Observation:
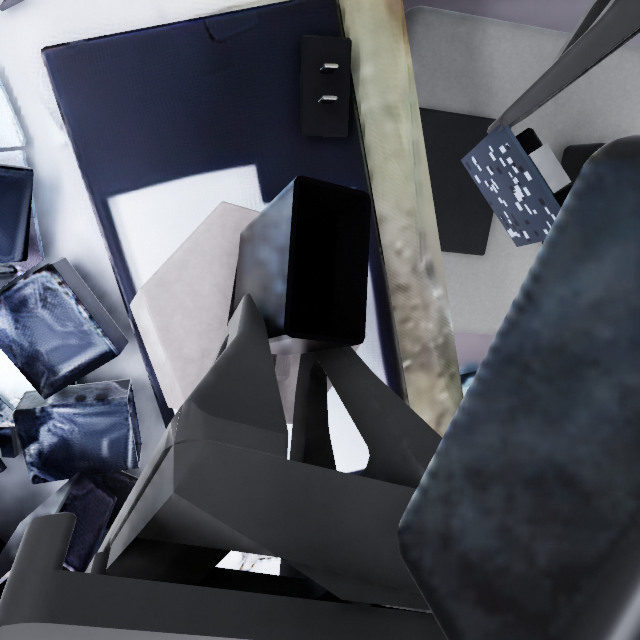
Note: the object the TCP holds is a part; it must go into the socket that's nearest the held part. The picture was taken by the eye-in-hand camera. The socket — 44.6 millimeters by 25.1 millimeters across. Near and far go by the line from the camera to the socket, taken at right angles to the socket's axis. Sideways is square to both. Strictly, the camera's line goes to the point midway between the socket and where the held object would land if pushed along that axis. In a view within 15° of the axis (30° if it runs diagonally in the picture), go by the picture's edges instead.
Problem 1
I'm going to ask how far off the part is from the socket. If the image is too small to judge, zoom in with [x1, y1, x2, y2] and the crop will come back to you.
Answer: [150, 170, 470, 490]
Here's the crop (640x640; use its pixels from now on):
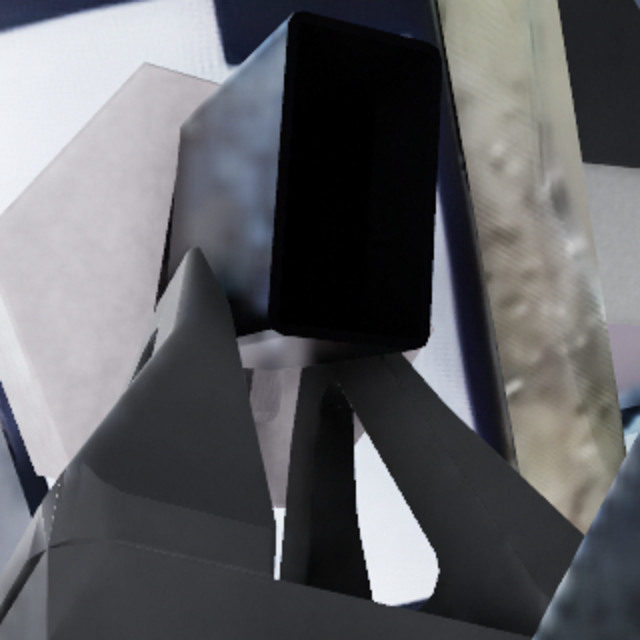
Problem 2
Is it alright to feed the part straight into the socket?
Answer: No. Twist the part 4° clockwise, as seen from its back end. Shift the part 6 mm toward the bottom of the picture and 3 mm to the near side. Then push it straight in.
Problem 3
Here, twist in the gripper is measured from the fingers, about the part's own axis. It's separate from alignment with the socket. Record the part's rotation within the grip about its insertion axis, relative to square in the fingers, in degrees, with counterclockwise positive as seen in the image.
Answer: +11°
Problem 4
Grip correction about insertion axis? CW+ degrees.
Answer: +11°
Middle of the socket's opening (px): (228, 288)
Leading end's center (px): (233, 245)
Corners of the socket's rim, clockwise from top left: (179, 150), (310, 183), (277, 424), (138, 403)
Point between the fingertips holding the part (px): (260, 299)
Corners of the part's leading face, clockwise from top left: (179, 117), (301, 141), (286, 372), (158, 360)
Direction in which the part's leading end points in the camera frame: [-0.42, 0.12, 0.90]
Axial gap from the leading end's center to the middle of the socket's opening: 2 mm
